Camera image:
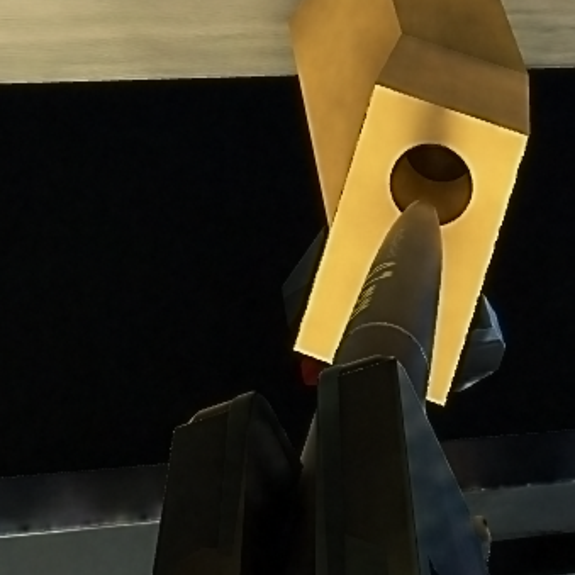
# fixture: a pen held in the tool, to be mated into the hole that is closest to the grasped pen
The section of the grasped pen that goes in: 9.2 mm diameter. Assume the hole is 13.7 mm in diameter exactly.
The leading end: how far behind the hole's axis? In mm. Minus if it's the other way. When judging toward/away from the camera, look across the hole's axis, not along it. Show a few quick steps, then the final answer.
Leading end at (421, 215), hole at (431, 185)
Gap along the axis ≈ 1.3 mm
Pushed straight in, it lands at (422, 213)
Its miss has a component of 29.6 px away from the viewer
Scale that way ≈ 5.97 px/mm
Offset = 29.6 / 5.97 = 5.0 mm
Answer: +5.0
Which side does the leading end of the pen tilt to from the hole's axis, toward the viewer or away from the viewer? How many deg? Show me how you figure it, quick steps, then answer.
If it were straight, the pen would be seen about 18° from end-on
It's seen about 14° from end-on
Its rear end leans 18 - 14 = 4° toward the viewer, so its leading end points away from the viewer
Answer: Away, 4°
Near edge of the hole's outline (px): (441, 145)
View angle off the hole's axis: 17°
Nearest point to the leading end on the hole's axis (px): (430, 187)
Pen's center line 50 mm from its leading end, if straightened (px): (390, 338)
